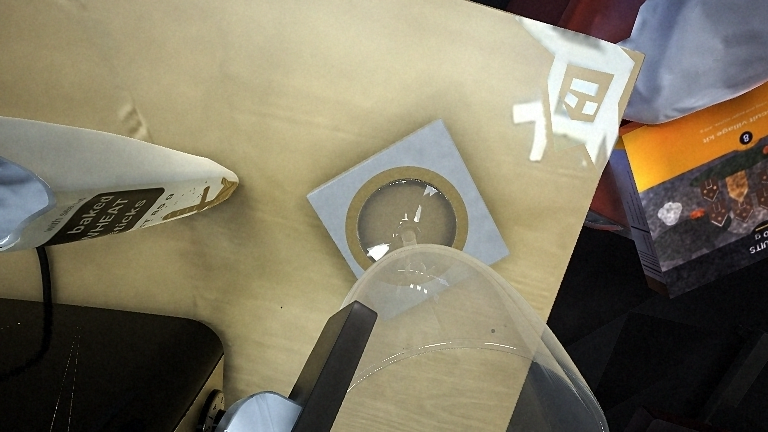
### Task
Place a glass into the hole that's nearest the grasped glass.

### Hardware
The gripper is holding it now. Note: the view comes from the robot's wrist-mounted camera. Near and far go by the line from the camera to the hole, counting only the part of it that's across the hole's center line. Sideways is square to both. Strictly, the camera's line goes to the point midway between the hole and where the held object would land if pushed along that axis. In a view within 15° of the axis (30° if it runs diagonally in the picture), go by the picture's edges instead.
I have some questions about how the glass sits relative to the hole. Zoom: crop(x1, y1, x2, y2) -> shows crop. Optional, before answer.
crop(240, 42, 630, 432)
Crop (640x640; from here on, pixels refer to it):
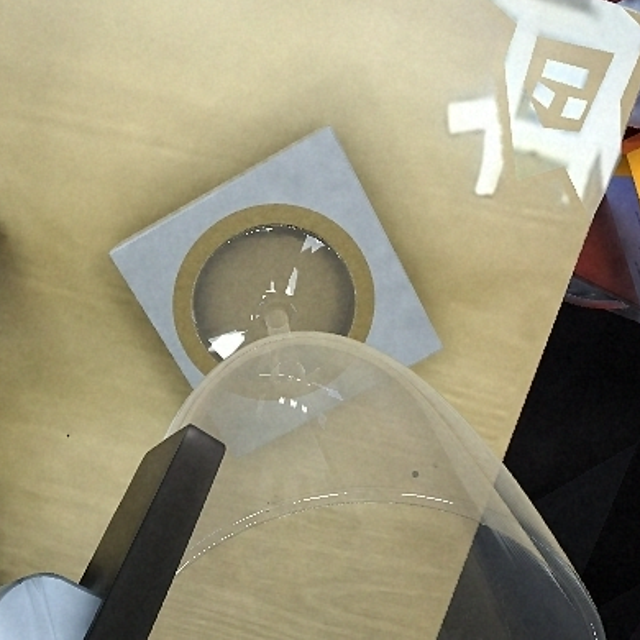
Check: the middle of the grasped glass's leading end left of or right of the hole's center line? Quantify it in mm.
0.4 mm left
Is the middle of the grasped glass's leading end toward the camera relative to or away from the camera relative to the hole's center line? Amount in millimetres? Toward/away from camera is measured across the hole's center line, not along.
1.3 mm toward
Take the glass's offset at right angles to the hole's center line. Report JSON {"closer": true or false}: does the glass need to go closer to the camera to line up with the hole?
{"closer": false}
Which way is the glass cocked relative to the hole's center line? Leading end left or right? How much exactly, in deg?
3° right
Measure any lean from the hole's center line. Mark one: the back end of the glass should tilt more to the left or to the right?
right
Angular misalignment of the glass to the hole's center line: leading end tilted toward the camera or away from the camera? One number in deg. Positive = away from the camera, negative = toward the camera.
-2
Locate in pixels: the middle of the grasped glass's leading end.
(273, 306)
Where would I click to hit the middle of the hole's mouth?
(274, 305)
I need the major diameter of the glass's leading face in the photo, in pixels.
165
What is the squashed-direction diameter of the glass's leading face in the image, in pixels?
156
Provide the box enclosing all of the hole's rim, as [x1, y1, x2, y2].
[192, 224, 355, 382]
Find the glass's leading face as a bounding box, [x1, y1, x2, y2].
[191, 224, 356, 382]
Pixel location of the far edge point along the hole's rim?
(304, 376)
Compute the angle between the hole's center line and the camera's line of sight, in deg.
15
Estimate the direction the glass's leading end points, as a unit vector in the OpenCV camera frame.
[0.00, -0.27, 0.96]
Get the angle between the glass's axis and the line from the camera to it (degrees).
18
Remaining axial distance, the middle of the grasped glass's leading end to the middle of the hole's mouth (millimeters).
Hard to tell from this far: roughly 0 to 26 mm. A closer look would settle it.
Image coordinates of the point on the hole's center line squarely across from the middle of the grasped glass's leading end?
(275, 308)
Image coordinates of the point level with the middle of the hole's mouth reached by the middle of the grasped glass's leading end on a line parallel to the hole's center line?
(272, 303)
